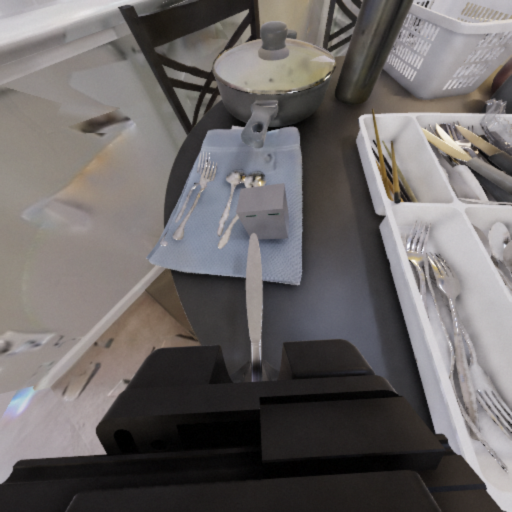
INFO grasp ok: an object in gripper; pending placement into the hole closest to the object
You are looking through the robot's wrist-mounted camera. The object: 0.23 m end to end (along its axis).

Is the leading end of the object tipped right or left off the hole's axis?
left

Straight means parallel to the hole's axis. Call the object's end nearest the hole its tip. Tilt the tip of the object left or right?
Right

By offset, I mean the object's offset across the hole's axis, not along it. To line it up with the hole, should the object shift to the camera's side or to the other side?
the camera's side

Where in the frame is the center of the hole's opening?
(251, 216)

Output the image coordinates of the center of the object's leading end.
(253, 233)

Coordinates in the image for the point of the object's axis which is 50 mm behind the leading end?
(254, 273)

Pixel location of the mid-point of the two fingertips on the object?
(256, 364)

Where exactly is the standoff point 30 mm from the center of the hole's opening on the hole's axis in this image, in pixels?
(247, 237)

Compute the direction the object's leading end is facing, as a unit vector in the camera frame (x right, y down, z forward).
[-0.03, -0.92, 0.40]

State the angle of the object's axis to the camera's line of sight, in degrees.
59 deg

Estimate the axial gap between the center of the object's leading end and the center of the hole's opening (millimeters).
20 mm

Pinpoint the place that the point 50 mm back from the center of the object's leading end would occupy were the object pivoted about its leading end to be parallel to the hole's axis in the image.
(247, 273)

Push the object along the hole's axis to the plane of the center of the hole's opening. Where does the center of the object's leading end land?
(255, 219)

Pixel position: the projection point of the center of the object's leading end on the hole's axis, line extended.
(248, 229)
